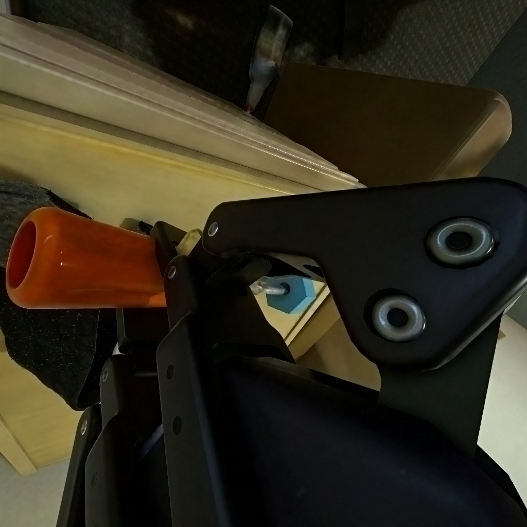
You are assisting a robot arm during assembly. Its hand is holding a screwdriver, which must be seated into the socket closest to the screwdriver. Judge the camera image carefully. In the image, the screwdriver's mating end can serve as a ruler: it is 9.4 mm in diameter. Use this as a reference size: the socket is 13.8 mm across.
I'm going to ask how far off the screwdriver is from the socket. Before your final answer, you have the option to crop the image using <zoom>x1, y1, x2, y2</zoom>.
<zoom>230, 250, 330, 350</zoom>
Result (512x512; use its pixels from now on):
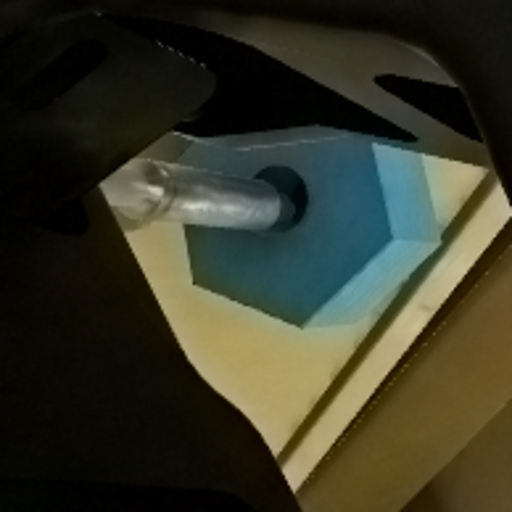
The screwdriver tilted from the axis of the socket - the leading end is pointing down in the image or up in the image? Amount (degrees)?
0°
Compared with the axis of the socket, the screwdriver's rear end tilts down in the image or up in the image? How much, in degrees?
0°
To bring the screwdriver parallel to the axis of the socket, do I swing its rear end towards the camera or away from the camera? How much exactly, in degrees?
Away, 1°
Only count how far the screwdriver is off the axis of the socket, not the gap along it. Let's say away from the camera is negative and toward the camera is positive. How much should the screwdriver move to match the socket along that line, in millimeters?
-4.1 mm
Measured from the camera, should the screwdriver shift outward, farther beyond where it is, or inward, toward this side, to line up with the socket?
Outward
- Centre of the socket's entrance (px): x=276, y=198
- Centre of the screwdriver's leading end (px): x=291, y=209
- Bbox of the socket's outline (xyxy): [246, 164, 307, 232]
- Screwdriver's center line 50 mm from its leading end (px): x=168, y=192
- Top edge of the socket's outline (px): x=280, y=165
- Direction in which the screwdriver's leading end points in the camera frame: [0.49, 0.16, 0.86]
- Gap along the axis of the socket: 1.4 mm
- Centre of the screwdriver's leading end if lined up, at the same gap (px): x=273, y=198
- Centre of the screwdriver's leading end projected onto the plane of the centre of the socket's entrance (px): x=293, y=210
